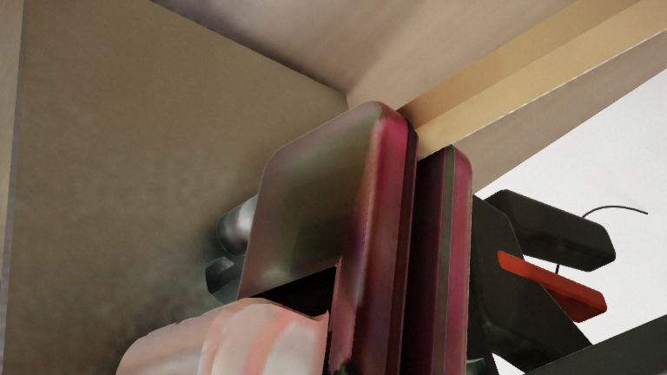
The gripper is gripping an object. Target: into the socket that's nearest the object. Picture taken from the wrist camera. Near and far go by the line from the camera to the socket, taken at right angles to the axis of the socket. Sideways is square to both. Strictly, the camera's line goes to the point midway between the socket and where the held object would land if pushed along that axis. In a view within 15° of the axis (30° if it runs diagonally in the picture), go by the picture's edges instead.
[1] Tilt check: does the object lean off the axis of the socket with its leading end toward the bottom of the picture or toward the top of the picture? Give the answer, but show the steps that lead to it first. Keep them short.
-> Leading end at (232, 236)
50 mm back along its center line: (513, 76)
If it were straight, that would be at (508, 42)
The difference has a component of 31.4 px toward the bottom of the picture
At about 9.24 px/mm, that's 31.4 / 9.24 = 3.4 mm
Its back end leans asin(3.4 / 50) = 4° that way, so its leading end points toward the top of the picture
Final answer: Up
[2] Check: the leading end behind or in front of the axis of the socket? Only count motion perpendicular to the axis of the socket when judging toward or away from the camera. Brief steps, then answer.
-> Leading end at (232, 236), socket at (226, 281)
Gap along the axis ≈ 1.3 mm
Pushed straight in, it lands at (227, 239)
Its miss has a component of 24.0 px away from the viewer
Scale that way ≈ 4.85 px/mm
Offset = 24.0 / 4.85 = 4.9 mm
Final answer: Behind
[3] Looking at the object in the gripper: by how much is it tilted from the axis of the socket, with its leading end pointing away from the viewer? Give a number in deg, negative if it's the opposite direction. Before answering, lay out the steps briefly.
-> Leading end at (232, 236)
50 mm back along its center line: (513, 76)
If it were straight, that would be at (508, 42)
The difference has a component of 11.7 px toward the viewer
At about 3.06 px/mm, that's 11.7 / 3.06 = 3.8 mm
Its back end leans asin(3.8 / 50) = 4° that way, so its leading end points away from the viewer
Final answer: +4
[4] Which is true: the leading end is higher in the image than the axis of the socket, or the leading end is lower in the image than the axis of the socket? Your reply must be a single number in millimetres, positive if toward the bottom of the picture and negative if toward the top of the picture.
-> -5.0
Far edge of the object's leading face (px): (246, 227)
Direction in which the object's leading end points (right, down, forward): [-0.68, 0.38, 0.63]
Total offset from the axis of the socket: 7.0 mm
